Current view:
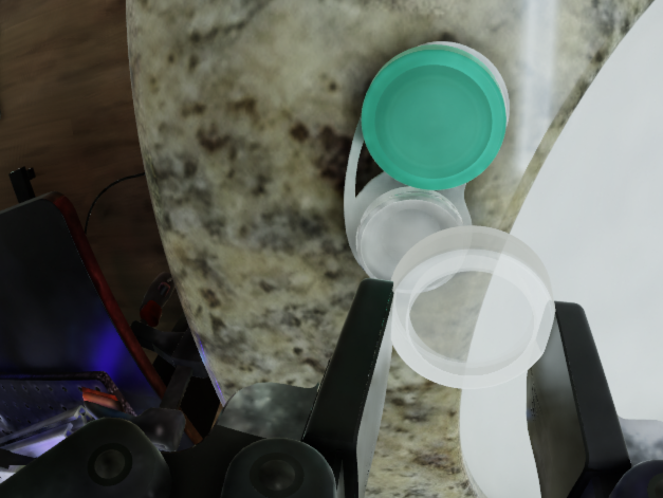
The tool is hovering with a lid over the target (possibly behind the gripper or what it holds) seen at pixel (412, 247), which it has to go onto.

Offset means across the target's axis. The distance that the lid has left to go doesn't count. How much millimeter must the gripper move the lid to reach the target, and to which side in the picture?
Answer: 10.1 mm to the left
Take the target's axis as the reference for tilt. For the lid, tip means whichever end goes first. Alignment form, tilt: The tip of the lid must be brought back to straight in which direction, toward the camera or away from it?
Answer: The tip must be brought back 7.2° toward the camera.
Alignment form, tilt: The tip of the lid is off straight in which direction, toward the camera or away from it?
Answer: The tip is off straight by 7.2° away from the camera.
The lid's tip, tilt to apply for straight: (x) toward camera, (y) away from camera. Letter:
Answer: x
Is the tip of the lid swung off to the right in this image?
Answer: Yes.
